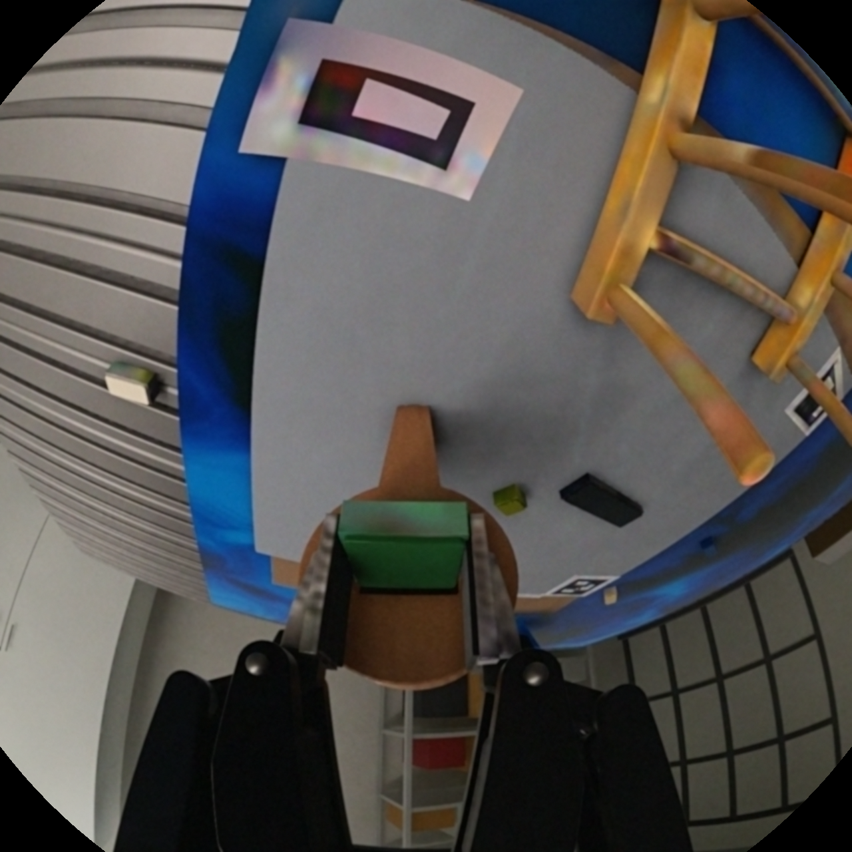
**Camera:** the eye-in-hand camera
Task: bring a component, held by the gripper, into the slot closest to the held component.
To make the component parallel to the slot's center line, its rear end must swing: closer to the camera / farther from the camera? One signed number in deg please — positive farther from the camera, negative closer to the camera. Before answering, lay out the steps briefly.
If it were straight, the component would be seen about 21° from end-on
It's seen about 24° from end-on
Its rear end leans 24 - 21 = 3° farther from the camera, so its leading end points closer to the camera
So: -3

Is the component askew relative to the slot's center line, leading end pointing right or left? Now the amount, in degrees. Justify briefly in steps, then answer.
Leading end at (406, 573)
30 mm back along its center line: (403, 524)
If it were straight, that would be at (397, 529)
The difference has a component of 7.3 px right
At about 4.06 px/mm, that's 7.3 / 4.06 = 1.8 mm
Its rear end leans asin(1.8 / 30) = 3° that way, so its leading end points left
So: Left, 3 degrees

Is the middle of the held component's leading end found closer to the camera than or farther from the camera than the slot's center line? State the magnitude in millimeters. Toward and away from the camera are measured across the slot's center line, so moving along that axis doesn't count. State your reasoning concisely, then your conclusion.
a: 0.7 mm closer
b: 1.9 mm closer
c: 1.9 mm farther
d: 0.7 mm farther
Leading end at (406, 573), slot at (405, 572)
Gap along the axis ≈ 4.3 mm
Pushed straight in, it lands at (407, 577)
Its miss has a component of 5.4 px closer to the camera
Scale that way ≈ 2.8 px/mm
Offset = 5.4 / 2.8 = 1.9 mm
So: b

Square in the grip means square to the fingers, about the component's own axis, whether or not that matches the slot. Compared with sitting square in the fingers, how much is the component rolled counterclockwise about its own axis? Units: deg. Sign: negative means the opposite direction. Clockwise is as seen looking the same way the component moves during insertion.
1
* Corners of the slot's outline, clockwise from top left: (354, 550), (459, 550), (461, 594), (349, 593)
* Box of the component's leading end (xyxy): [356, 555, 457, 590]
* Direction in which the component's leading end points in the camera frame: [-0.02, 0.73, 0.68]
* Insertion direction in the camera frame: [0.03, 0.69, 0.72]
